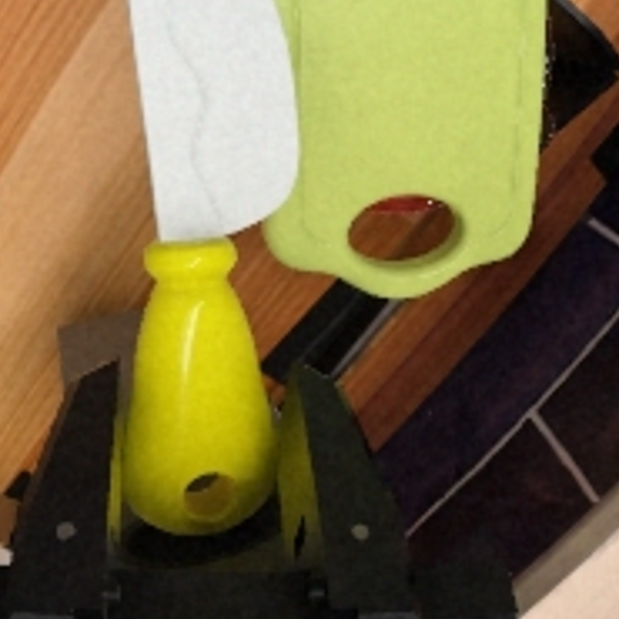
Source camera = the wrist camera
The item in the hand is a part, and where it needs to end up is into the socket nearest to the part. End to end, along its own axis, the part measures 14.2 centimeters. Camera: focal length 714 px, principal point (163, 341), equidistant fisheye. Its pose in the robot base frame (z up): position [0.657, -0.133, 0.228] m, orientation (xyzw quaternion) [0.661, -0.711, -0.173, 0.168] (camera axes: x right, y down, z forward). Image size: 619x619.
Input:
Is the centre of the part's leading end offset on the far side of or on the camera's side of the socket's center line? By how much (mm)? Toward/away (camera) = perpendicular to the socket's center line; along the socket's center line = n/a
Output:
1.7 mm to the camera's side
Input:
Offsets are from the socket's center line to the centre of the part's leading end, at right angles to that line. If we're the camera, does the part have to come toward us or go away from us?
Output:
away from us
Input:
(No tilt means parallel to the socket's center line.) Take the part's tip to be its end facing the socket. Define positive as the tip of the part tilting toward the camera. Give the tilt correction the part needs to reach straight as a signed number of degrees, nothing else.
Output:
-11
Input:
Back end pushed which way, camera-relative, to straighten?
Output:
Toward the camera.
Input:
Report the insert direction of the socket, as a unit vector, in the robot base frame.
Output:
[-1.00, -0.08, 0.00]
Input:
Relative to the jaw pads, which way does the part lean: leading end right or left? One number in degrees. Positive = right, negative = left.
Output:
+4
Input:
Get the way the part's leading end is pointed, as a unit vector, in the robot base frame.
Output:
[-0.98, 0.02, 0.20]
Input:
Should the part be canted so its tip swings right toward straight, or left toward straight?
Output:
Right
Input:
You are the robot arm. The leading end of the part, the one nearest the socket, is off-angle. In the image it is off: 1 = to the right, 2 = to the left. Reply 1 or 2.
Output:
2
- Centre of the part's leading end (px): (203, 529)
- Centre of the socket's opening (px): (202, 529)
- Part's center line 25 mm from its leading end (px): (199, 419)
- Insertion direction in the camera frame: [0.15, 0.87, 0.46]
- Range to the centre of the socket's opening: 15.2 cm
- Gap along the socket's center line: 1.6 mm
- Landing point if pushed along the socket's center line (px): (203, 534)
